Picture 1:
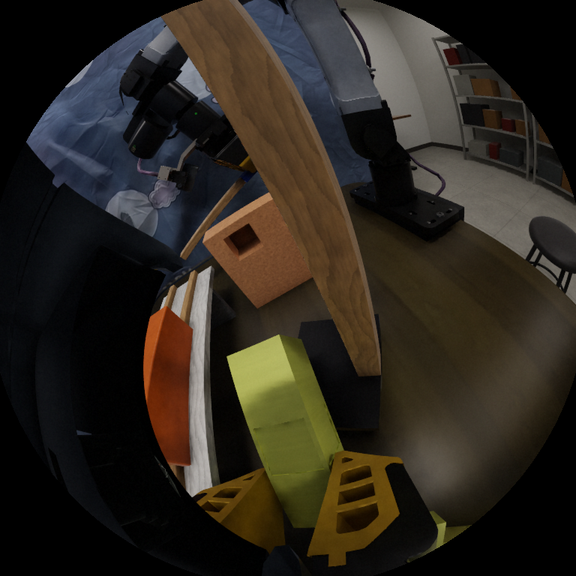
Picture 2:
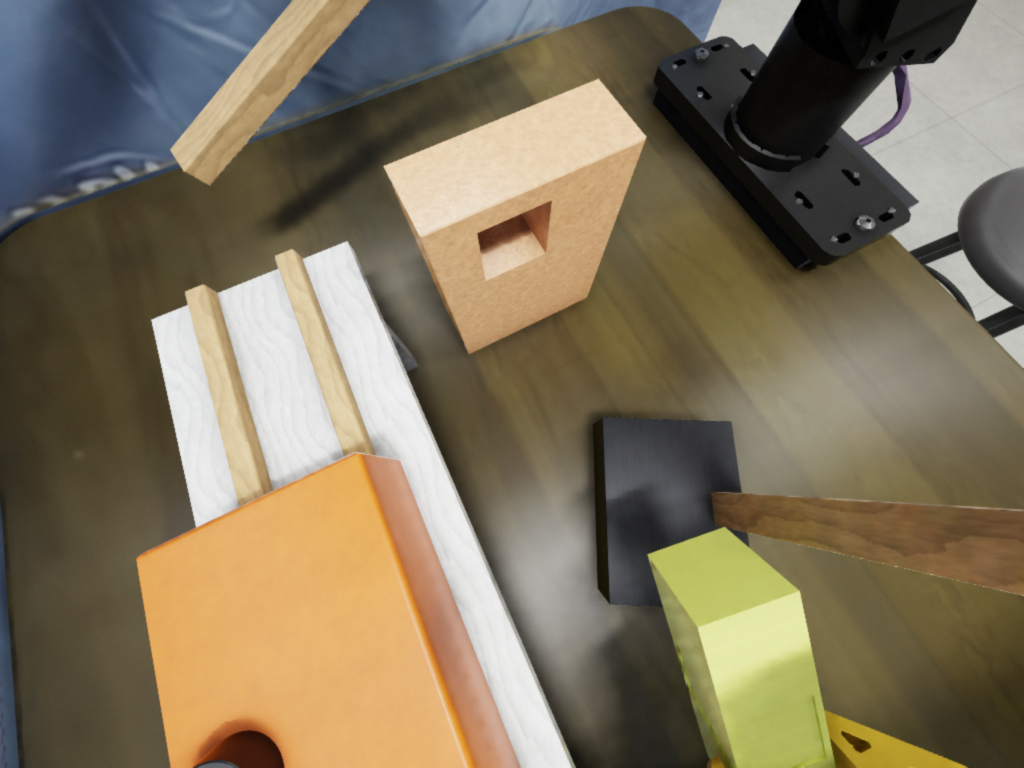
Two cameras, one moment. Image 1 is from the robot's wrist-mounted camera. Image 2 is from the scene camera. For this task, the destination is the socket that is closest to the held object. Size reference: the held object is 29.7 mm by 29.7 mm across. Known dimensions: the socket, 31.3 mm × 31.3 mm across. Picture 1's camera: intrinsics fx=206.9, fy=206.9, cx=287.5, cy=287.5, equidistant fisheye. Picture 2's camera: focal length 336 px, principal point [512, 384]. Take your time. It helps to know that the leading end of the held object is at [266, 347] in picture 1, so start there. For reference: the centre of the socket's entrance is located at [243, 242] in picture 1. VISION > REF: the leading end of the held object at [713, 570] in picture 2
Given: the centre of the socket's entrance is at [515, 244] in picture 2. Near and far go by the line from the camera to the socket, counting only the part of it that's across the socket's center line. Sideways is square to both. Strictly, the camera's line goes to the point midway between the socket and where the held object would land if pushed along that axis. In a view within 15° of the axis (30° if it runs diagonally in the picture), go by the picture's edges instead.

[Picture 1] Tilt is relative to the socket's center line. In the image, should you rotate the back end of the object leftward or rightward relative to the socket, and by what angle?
Leftward, 4°
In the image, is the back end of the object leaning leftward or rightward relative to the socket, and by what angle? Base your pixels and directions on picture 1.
Rightward, 4°
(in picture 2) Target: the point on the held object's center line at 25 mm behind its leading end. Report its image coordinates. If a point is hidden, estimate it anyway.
[729, 632]
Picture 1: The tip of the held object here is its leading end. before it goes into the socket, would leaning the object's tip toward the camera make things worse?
yes
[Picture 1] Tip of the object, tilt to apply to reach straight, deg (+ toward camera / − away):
-26°
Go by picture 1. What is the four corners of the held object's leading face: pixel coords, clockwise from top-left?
[226, 356], [279, 334], [301, 339], [257, 357]
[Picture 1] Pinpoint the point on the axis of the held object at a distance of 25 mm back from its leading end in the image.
[282, 394]
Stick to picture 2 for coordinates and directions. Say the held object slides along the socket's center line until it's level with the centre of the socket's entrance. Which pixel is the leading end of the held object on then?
[515, 244]
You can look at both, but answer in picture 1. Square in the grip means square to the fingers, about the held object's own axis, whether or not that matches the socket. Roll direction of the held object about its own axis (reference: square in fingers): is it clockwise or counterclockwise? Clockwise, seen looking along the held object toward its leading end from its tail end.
counterclockwise
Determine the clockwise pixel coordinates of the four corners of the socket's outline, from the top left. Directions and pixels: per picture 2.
[477, 233], [552, 200], [545, 253], [485, 281]
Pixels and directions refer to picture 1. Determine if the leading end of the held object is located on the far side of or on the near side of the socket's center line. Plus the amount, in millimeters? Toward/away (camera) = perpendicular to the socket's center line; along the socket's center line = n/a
0 mm
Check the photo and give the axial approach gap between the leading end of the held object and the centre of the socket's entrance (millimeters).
137
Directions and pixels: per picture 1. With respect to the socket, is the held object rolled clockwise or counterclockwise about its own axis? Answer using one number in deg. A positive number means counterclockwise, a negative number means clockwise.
5
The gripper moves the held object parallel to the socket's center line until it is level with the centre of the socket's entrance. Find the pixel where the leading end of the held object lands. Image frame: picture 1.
[243, 242]
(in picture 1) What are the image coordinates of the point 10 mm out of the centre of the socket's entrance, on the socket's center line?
[244, 246]
